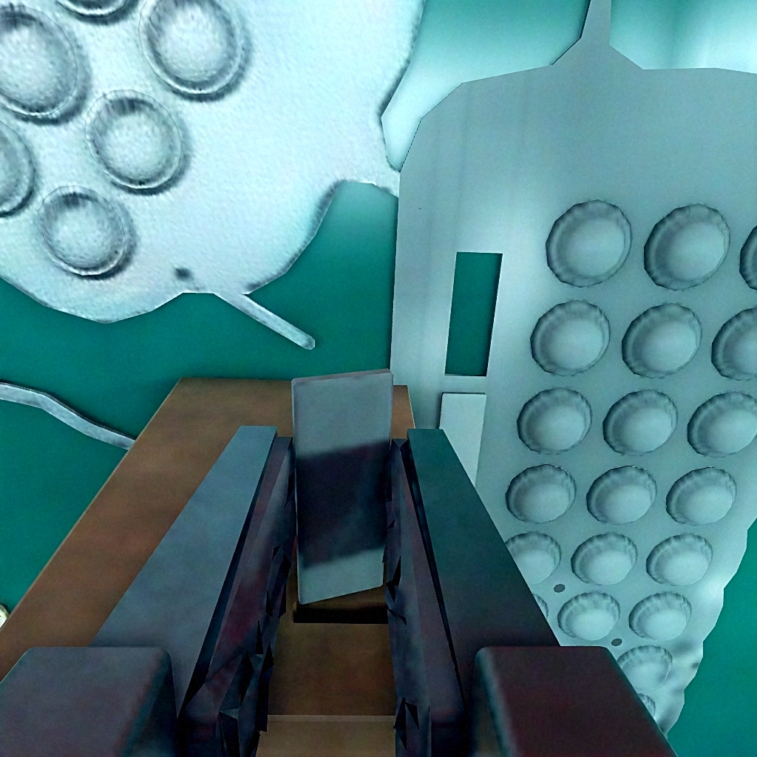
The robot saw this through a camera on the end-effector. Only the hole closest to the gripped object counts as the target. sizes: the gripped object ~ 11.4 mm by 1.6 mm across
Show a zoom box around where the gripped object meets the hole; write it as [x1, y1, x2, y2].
[130, 210, 560, 640]
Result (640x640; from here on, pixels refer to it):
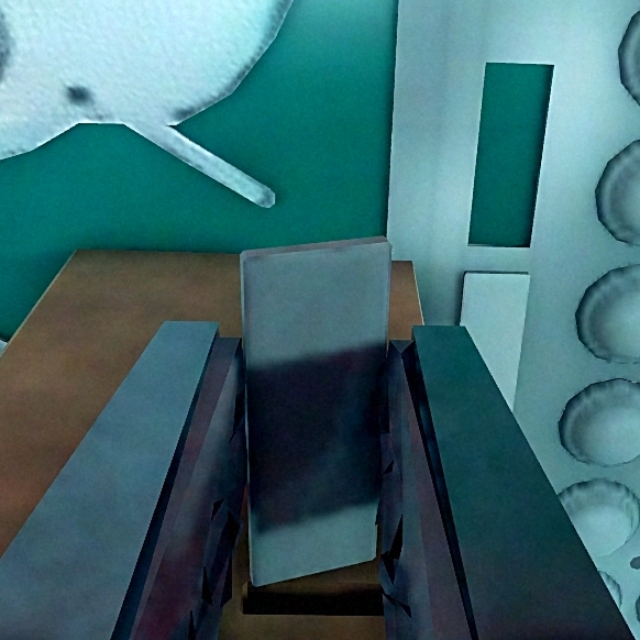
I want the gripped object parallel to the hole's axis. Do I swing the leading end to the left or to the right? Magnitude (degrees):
left, 1 deg
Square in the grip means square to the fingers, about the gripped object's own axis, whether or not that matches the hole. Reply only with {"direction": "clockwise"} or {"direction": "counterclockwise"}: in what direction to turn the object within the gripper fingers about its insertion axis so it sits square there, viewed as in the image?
{"direction": "clockwise"}
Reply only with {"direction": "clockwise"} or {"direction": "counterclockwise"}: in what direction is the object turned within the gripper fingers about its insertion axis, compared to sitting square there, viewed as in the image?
{"direction": "counterclockwise"}
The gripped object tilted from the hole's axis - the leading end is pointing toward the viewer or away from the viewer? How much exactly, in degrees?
away, 1 deg
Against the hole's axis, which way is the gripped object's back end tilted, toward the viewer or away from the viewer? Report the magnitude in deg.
toward, 1 deg
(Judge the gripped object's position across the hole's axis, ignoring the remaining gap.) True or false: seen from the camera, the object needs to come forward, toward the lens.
True
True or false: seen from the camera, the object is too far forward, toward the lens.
False
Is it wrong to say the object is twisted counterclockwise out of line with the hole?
No
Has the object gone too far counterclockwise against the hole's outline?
Yes
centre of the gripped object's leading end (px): (313, 568)
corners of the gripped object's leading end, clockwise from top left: (249, 575), (370, 548), (376, 560), (253, 589)
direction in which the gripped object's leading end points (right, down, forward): [-0.04, 0.91, 0.42]
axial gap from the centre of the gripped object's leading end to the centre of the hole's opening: 3 mm
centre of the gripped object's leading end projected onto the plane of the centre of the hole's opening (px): (313, 590)
